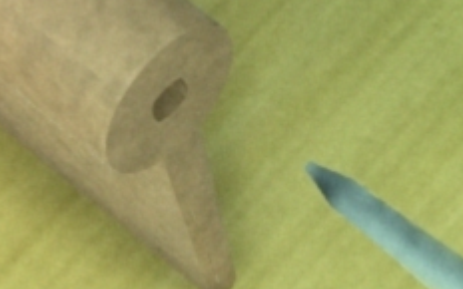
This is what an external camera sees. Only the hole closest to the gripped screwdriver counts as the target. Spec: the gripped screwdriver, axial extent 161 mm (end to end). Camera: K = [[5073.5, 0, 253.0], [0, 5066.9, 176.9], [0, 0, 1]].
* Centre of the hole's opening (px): [169, 100]
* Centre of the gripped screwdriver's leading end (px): [308, 165]
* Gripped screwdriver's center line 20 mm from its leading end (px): [433, 263]
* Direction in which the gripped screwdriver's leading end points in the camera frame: [-0.71, -0.56, 0.42]
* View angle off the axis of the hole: 63°
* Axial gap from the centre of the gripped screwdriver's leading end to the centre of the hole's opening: 18.9 mm
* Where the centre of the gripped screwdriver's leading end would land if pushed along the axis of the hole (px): [195, 75]
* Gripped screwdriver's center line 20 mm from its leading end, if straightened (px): [432, 263]
